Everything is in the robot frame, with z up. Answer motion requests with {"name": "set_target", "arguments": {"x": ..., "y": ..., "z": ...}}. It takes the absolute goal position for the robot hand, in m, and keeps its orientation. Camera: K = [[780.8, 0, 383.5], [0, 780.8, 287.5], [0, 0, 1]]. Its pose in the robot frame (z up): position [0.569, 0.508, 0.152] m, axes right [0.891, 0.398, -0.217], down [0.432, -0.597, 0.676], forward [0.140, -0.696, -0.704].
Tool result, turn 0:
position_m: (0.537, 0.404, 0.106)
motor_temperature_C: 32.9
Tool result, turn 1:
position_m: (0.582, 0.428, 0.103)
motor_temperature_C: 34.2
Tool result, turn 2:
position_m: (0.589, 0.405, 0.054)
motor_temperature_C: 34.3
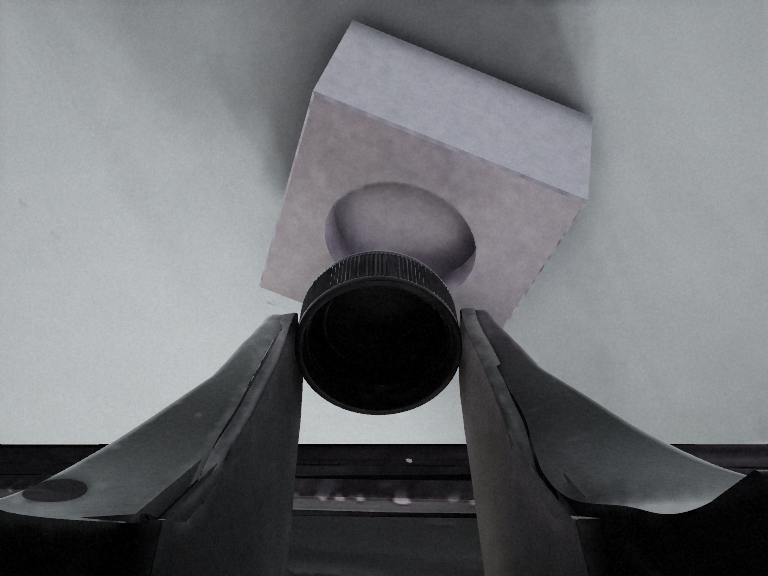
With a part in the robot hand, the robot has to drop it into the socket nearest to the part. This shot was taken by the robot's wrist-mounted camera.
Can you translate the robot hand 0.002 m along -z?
{"name": "set_target", "arguments": {"x": 0.589, "y": 0.405, "z": 0.052}}
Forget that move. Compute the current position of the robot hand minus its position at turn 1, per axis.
(0.007, -0.023, -0.049)
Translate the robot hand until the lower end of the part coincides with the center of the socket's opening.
{"name": "set_target", "arguments": {"x": 0.588, "y": 0.407, "z": 0.035}}
